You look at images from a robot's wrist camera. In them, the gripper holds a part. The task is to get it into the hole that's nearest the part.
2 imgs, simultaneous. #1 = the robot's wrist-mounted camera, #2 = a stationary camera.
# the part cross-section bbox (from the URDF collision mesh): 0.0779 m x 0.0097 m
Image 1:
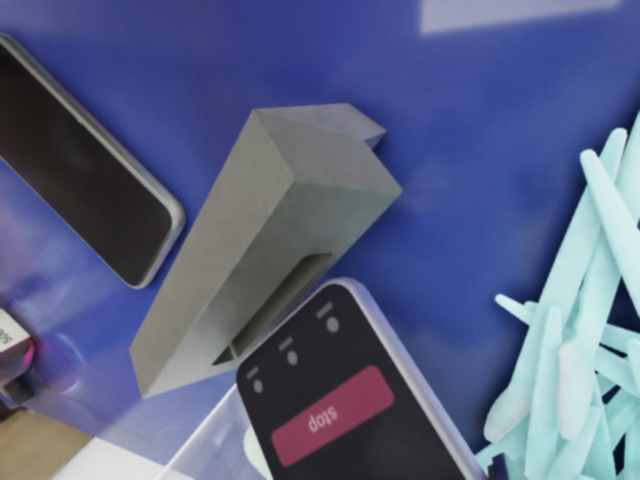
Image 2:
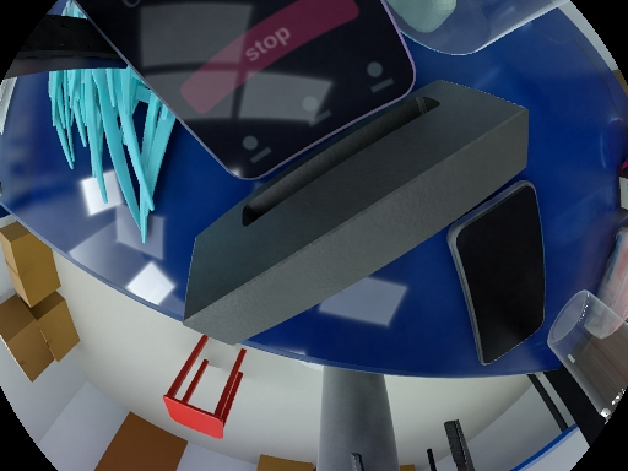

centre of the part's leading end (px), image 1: (284, 322)
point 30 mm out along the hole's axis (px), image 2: (289, 76)
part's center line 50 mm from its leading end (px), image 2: (248, 18)
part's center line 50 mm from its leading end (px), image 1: (346, 446)
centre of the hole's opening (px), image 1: (264, 317)

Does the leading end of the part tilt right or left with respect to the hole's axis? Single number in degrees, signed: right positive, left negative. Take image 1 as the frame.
-1
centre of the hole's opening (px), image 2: (338, 152)
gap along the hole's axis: 3.5 mm

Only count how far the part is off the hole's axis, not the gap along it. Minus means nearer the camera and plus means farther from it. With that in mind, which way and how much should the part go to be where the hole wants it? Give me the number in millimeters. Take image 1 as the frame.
-7.5 mm
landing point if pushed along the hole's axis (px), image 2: (334, 140)

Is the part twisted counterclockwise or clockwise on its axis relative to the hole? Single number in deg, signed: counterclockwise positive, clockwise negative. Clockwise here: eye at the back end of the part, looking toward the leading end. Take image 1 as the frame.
-8

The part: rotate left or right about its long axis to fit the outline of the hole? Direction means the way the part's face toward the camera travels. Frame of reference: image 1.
left
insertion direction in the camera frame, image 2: [0.50, 0.57, 0.65]
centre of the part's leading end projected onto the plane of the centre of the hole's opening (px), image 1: (281, 315)
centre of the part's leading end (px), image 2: (329, 133)

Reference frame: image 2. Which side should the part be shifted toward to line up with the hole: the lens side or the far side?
the lens side

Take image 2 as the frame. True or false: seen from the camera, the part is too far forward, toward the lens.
False
